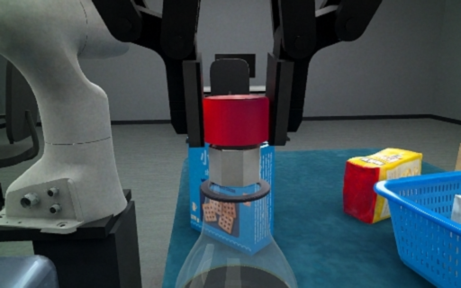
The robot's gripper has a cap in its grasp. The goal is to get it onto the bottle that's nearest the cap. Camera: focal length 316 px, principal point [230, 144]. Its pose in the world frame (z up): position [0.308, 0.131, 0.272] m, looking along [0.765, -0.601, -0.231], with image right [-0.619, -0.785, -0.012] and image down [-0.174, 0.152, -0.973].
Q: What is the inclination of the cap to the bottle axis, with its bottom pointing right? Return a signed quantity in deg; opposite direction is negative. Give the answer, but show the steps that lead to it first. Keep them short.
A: Bottom at [236, 138]
10 mm back along its center line: [235, 117]
If it were straight, that would be at [235, 117]
The difference has a component of 0.3 px left
At about 2.21 px/mm, that's 0.3 / 2.21 = 0.1 mm
Its upper end leans asin(0.1 / 10) = 1° that way, so its bottom points right
Answer: +1
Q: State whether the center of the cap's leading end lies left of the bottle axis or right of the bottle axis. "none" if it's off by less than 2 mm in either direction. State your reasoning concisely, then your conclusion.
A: Bottom at [236, 138], bottle at [234, 144]
Gap along the axis ≈ 2.2 mm
Pushed straight on, it lands at [236, 143]
Its miss has a component of 1.2 px right
Scale that way ≈ 2.19 px/mm
Offset = 1.2 / 2.19 = 0.5 mm
Answer: none
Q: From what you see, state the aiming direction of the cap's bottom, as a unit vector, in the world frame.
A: [-0.02, 0.00, -1.00]
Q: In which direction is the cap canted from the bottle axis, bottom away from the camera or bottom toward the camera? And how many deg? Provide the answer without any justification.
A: toward, 1°
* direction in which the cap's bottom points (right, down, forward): [0.02, 0.98, 0.21]
